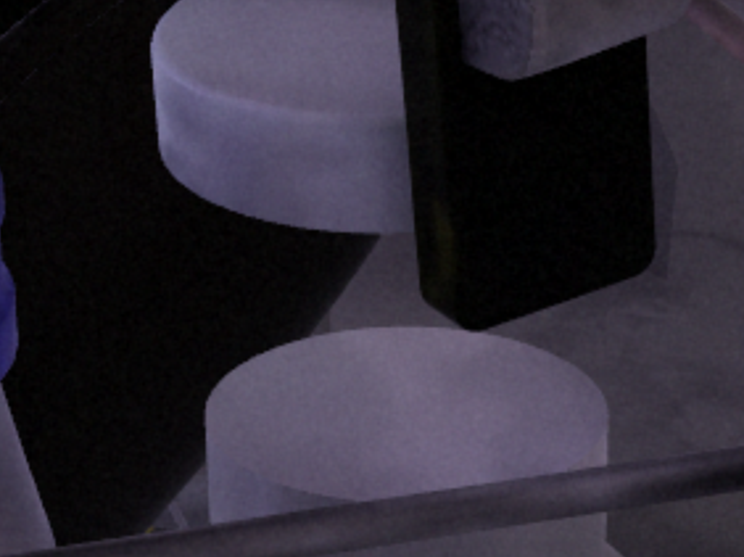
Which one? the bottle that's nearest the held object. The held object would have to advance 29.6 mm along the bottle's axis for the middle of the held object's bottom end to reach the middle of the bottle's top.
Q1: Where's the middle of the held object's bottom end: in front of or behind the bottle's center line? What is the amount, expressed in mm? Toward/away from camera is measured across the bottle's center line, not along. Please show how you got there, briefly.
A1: Bottom at [401, 134], bottle at [406, 409]
Gap along the axis ≈ 29.6 mm
Pushed straight on, it lands at [402, 409]
Its miss has a component of 0.6 px toward the viewer
Scale that way ≈ 4.33 px/mm
Offset = 0.6 / 4.33 = 0.1 mm
Answer: 0.1 mm in front
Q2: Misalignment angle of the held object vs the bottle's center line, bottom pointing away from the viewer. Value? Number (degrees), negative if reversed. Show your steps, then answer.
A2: If it were straight, the held object would be seen about 69° from end-on
It's seen about 67° from end-on
Its top leans 69 - 67 = 2° toward the viewer, so its bottom points away from the viewer
Answer: +2
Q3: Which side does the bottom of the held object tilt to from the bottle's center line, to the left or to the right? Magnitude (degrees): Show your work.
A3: Bottom at [401, 134]
10 mm back along its center line: [397, 37]
If it were straight, that would be at [400, 36]
The difference has a component of 2.7 px to the left
At about 10.49 px/mm, that's 2.7 / 10.49 = 0.3 mm
Its top leans asin(0.3 / 10) = 2° that way, so its bottom points to the right
Answer: 2 degrees right
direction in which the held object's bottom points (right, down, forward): [0.02, 0.89, 0.46]
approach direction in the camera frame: [0.00, 0.90, 0.43]
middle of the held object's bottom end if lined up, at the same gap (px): [405, 134]
